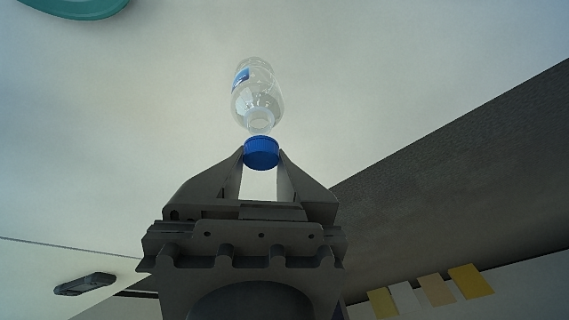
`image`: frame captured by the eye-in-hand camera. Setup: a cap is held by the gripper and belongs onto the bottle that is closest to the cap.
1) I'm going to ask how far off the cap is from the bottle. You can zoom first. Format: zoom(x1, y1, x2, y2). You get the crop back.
zoom(210, 90, 310, 190)
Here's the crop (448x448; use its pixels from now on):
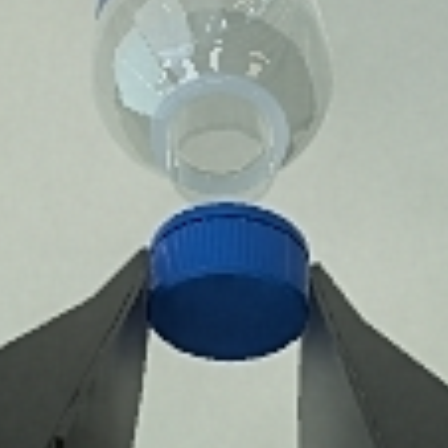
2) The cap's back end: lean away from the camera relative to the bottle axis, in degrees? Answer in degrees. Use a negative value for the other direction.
+10.3
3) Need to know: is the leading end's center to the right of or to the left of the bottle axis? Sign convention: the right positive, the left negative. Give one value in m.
-0.0001
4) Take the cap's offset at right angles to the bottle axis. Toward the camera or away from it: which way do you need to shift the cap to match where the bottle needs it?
Away
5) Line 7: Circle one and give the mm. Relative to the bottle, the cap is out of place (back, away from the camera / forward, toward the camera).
Forward, toward the camera, 2.2 mm
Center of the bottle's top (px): (223, 169)
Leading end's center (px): (230, 255)
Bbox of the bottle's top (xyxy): [168, 121, 277, 213]
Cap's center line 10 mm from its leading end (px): (229, 297)
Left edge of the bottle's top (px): (168, 173)
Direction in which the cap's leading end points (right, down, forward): [-0.05, -0.82, 0.58]
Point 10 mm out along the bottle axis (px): (225, 196)
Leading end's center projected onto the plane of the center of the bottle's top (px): (222, 161)
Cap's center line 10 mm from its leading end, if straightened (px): (233, 291)
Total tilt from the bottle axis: 11.6 degrees
